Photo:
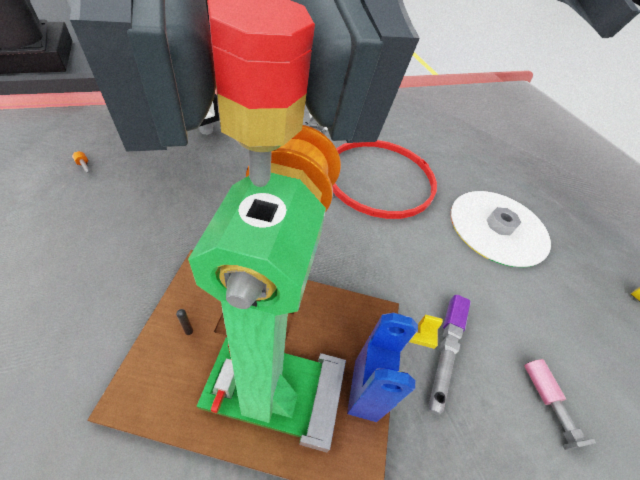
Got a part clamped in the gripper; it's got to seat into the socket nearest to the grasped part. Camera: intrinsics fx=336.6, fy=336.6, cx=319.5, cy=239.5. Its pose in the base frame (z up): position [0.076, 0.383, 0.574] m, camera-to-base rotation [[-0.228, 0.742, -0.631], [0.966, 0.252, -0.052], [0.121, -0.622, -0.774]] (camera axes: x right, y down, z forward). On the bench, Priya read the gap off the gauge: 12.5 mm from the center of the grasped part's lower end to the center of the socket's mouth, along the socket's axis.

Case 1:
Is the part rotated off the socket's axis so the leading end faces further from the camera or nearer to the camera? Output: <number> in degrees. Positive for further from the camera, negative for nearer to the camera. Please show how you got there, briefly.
Leading end at [259, 182]
30 mm back along its center line: [261, 56]
If it were straight, that would be at [256, 53]
The difference has a component of 2.0 px nearer to the camera
At about 2.56 px/mm, that's 2.0 / 2.56 = 0.8 mm
Its rear end leans asin(0.8 / 30) = 2° that way, so its leading end points further from the camera
=> 2
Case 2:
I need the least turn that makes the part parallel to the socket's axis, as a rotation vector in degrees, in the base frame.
[2, -1, 0]
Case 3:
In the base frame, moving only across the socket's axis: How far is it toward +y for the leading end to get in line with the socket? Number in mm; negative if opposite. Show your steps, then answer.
Move to the right ≈ 0.6 mm, along [-0.35, 0.94, 0.00]
Move further from the camera ≈ 2.7 mm, along [-0.94, -0.35, 0.00]
y: 0.6 × 0.94 + 2.7 × -0.35 = -0.4 mm
=> -0.4
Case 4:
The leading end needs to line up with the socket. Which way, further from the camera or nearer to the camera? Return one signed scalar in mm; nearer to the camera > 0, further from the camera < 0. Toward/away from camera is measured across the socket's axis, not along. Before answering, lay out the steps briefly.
Leading end at [259, 182], socket at [262, 209]
Gap along the axis ≈ 12.5 mm
Pushed straight in, it lands at [260, 216]
Its miss has a component of 7.2 px nearer to the camera
Scale that way ≈ 2.67 px/mm
Offset = 7.2 / 2.67 = 2.7 mm
=> -2.7
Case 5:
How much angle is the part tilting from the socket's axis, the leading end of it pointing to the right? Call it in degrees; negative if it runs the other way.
-1
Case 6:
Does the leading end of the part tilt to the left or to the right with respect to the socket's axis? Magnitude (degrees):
1° left
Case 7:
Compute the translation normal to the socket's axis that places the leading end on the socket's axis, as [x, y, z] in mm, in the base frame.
[-2.7, -0.4, 0.0]
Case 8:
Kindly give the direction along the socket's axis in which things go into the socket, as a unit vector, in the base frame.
[0.00, 0.00, -1.00]
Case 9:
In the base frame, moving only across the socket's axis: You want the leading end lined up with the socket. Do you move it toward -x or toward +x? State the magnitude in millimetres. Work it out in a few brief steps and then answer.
Move to the right ≈ 0.6 mm, along [-0.35, 0.94, 0.00]
Move further from the camera ≈ 2.7 mm, along [-0.94, -0.35, 0.00]
x: 0.6 × -0.35 + 2.7 × -0.94 = -2.7 mm
=> 2.7 mm -x
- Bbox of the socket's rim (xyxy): [246, 198, 277, 221]
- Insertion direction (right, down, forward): [-0.12, 0.62, 0.77]
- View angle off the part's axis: 46°
